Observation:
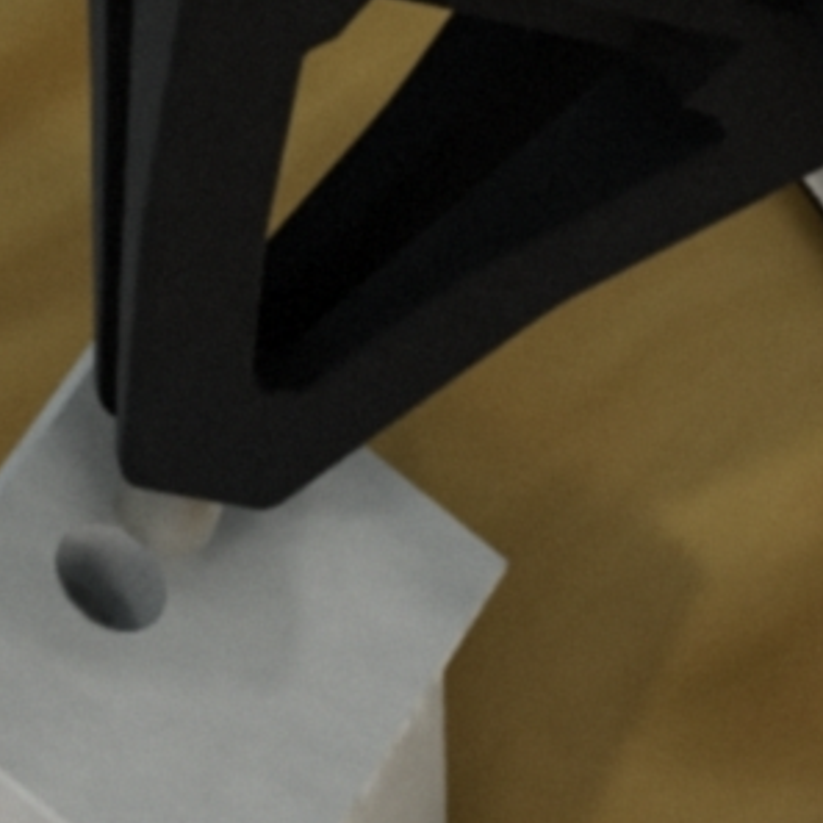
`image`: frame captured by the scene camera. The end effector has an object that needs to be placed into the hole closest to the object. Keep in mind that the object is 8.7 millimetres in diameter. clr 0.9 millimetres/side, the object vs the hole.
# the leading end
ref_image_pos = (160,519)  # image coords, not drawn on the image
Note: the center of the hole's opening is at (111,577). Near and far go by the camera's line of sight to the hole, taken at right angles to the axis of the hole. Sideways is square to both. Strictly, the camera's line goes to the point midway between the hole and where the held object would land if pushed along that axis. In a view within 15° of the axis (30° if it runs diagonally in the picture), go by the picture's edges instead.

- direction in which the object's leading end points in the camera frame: [-0.41, 0.70, 0.59]
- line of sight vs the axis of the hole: 43°
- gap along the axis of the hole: 1.2 mm
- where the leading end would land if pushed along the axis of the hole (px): (153,526)
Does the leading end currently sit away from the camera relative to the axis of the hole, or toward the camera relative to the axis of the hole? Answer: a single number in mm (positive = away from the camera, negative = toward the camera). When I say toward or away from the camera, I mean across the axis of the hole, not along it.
7.6
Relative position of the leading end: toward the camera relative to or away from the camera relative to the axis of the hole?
away
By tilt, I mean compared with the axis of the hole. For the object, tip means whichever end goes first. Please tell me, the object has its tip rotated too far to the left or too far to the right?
Too far to the right.
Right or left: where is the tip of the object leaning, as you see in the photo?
right
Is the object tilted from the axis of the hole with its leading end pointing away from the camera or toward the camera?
toward
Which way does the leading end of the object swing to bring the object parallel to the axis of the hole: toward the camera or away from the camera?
away
